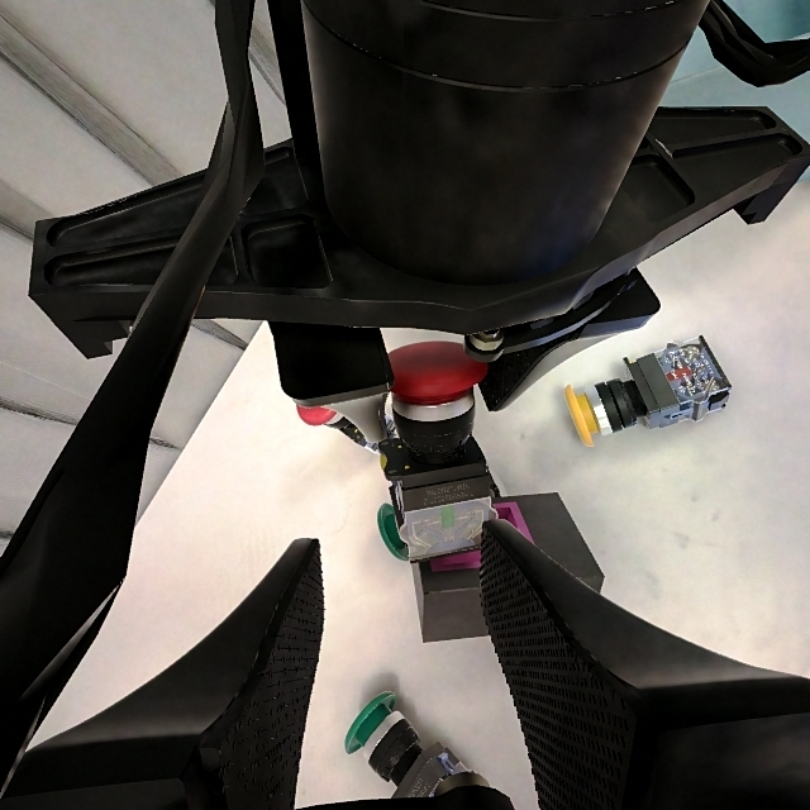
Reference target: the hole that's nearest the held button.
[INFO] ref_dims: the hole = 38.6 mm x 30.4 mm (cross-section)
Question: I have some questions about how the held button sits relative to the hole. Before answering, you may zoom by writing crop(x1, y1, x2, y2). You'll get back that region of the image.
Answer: crop(210, 290, 580, 660)
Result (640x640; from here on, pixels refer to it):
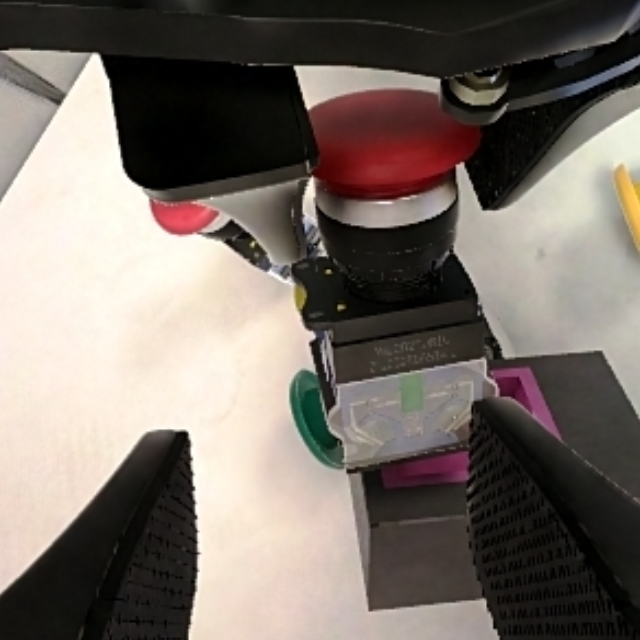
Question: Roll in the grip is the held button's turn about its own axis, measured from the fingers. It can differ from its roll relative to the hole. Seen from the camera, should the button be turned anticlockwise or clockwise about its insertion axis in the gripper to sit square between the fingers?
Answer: Anticlockwise
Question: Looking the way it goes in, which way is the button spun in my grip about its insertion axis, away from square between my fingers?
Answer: Clockwise
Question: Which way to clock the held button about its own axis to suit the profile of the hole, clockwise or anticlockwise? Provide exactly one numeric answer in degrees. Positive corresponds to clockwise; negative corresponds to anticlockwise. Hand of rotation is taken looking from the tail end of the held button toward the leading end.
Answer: +4
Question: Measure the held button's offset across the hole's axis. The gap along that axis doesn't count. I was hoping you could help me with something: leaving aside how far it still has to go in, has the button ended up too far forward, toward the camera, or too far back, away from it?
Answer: forward
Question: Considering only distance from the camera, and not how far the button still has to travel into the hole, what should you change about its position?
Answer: Move it farther from the camera
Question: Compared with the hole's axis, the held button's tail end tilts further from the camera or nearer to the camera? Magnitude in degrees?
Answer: 3 deg further
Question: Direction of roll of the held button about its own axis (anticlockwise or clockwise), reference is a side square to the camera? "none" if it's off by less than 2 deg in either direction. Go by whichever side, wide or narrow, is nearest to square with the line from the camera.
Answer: Anticlockwise
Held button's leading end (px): (401, 417)
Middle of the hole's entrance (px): (462, 422)
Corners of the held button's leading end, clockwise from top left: (323, 390), (450, 367), (489, 447), (344, 475)
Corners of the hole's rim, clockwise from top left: (379, 387), (518, 375), (554, 461), (398, 476)
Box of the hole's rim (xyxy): [379, 375, 554, 476]
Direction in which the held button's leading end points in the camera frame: [0.08, 0.89, 0.45]
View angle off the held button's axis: 48 deg
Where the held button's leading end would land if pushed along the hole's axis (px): (400, 461)
